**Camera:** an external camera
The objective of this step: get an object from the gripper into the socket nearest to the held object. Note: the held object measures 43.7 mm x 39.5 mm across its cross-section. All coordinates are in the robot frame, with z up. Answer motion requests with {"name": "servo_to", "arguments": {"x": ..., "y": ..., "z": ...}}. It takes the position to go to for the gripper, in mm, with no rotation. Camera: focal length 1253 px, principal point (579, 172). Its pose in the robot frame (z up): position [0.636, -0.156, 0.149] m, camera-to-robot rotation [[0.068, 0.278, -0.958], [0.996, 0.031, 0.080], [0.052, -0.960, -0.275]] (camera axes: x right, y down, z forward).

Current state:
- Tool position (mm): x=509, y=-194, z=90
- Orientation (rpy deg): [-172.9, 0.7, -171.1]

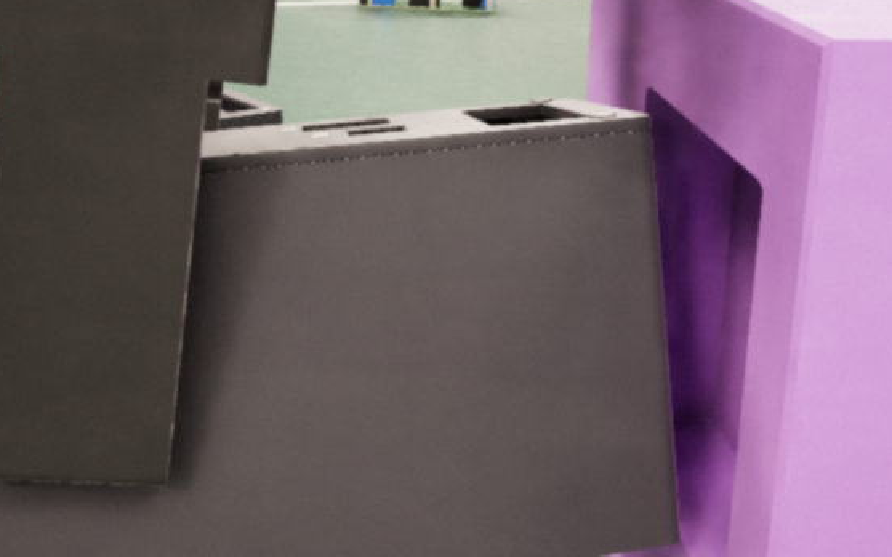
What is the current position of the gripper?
x=509, y=-194, z=90

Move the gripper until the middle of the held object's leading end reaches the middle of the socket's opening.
{"name": "servo_to", "arguments": {"x": 518, "y": -189, "z": 90}}

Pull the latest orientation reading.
[-172.9, 0.7, -171.1]

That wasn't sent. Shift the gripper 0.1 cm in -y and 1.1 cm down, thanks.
{"name": "servo_to", "arguments": {"x": 509, "y": -195, "z": 79}}
